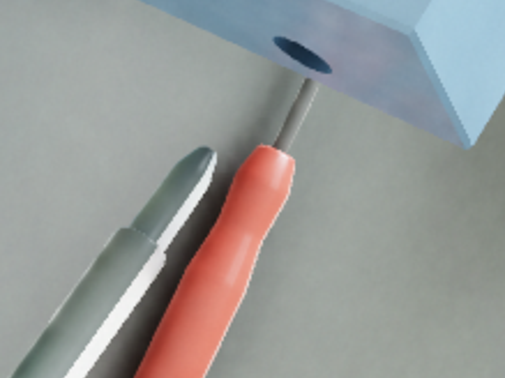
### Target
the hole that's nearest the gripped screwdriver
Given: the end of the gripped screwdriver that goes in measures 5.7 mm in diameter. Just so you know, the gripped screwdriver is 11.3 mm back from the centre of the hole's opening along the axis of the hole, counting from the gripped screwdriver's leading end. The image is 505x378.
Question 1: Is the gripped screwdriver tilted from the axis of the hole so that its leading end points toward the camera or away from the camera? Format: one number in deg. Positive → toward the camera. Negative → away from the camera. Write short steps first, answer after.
If it were straight, the gripped screwdriver would be seen about 81° from end-on
It's seen about 63° from end-on
Its tail end leans 81 - 63 = 18° toward the camera, so its leading end points away from the camera
Final answer: -18
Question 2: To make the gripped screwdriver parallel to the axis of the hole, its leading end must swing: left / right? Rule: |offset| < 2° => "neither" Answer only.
left
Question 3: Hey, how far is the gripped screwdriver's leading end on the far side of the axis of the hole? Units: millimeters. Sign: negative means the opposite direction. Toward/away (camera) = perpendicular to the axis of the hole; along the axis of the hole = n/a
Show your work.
Leading end at [209, 150], hole at [302, 55]
Gap along the axis ≈ 11.3 mm
Pushed straight in, it lands at [268, 53]
Its miss has a component of 15.7 px away from the camera
Scale that way ≈ 2.4 px/mm
Offset = 15.7 / 2.4 = 6.5 mm
Final answer: 6.5
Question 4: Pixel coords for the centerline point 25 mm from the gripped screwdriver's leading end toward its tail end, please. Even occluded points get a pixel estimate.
[68, 343]
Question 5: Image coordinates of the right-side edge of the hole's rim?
[332, 72]
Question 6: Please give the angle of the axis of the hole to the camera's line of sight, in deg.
77°
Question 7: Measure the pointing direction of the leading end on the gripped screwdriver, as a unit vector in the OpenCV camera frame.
[0.56, -0.77, 0.31]
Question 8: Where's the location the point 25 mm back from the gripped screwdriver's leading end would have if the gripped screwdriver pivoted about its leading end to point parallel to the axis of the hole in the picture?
[78, 367]
